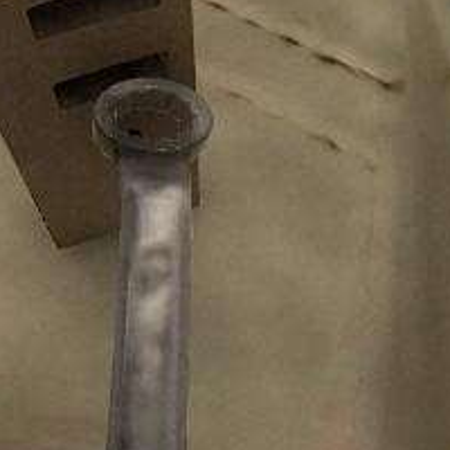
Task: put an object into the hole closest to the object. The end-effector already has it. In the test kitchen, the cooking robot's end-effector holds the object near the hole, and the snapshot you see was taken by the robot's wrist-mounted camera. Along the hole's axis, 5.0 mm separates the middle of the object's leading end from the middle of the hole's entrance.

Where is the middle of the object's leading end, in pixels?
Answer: [151, 87]
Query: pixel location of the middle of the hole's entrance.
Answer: [113, 80]
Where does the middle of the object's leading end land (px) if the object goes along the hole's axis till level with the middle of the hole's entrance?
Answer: [144, 71]
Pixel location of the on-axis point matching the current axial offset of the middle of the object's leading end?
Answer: [120, 96]
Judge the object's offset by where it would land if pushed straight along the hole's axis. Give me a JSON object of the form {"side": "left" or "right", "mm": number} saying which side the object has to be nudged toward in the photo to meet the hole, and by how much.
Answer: {"side": "left", "mm": 6.8}
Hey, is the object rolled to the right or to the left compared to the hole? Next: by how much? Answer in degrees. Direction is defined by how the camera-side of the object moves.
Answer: Right, 8°
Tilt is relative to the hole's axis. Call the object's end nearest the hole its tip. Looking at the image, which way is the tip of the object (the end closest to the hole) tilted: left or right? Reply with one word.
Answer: right
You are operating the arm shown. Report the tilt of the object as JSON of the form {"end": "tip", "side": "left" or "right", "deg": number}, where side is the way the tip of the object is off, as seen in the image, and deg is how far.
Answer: {"end": "tip", "side": "right", "deg": 20}
